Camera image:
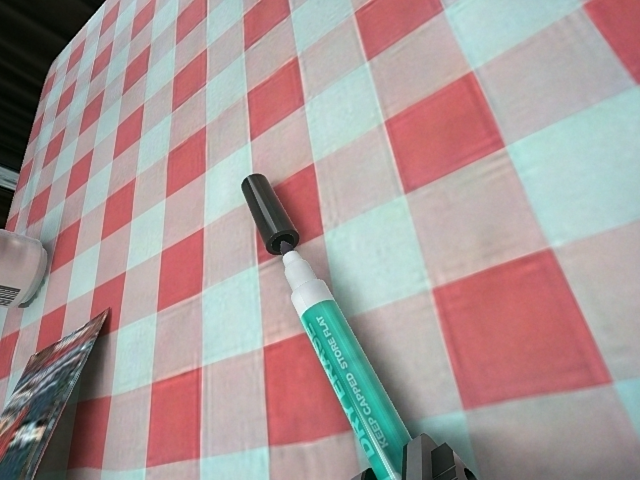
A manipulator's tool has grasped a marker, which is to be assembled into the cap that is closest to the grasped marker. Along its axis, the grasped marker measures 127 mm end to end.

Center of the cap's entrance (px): [283, 243]
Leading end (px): [282, 241]
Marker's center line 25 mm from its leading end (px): [306, 288]
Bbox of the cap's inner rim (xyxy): [271, 234, 294, 251]
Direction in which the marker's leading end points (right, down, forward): [-0.43, -0.72, 0.54]
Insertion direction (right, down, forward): [-0.39, -0.69, 0.60]
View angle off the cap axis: 51°
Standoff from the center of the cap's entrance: 7.2 mm
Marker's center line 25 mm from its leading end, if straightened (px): [304, 286]
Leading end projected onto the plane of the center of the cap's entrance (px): [277, 230]
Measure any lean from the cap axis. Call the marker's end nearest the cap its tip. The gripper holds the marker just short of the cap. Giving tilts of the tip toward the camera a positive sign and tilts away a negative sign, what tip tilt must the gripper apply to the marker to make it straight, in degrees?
-4°
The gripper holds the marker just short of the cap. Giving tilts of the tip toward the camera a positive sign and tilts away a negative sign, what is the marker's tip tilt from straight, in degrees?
+4°
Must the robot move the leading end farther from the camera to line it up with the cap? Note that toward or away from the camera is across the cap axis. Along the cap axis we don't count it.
Yes
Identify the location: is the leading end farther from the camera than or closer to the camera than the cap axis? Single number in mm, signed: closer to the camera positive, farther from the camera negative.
9.8
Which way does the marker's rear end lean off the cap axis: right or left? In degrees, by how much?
1° right
